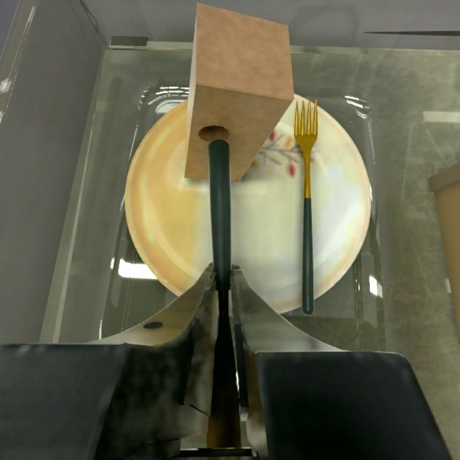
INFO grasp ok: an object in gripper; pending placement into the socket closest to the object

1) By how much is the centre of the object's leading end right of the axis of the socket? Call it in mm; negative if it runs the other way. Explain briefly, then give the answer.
Leading end at (218, 141), socket at (214, 134)
Gap along the axis ≈ 0.8 mm
Pushed straight in, it lands at (218, 140)
Its miss has a component of 4.5 px right
Scale that way ≈ 1.64 px/mm
Offset = 4.5 / 1.64 = 2.7 mm
Answer: 2.7
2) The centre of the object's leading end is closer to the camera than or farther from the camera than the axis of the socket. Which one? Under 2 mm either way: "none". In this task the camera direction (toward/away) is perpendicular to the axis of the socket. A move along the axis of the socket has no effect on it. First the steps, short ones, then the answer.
Leading end at (218, 141), socket at (214, 134)
Gap along the axis ≈ 0.8 mm
Pushed straight in, it lands at (218, 140)
Its miss has a component of 5.9 px farther from the camera
Scale that way ≈ 0.97 px/mm
Offset = 5.9 / 0.97 = 6.1 mm
Answer: Farther
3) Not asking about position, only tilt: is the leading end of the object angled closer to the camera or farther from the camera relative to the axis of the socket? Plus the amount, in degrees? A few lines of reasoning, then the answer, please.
If it were straight, the object would be seen about 58° from end-on
It's seen about 56° from end-on
Its rear end leans 58 - 56 = 2° closer to the camera, so its leading end points farther from the camera
Answer: Farther, 2°
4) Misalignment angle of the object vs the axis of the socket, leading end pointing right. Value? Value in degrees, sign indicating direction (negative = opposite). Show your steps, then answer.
Leading end at (218, 141)
50 mm back along its center line: (220, 218)
If it were straight, that would be at (219, 219)
The difference has a component of 1.5 px right
At about 1.74 px/mm, that's 1.5 / 1.74 = 0.9 mm
Its rear end leans asin(0.9 / 50) = 1° that way, so its leading end points left
Answer: -1
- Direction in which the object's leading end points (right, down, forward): [-0.04, -0.97, 0.24]
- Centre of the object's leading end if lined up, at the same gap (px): (214, 135)
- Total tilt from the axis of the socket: 2°
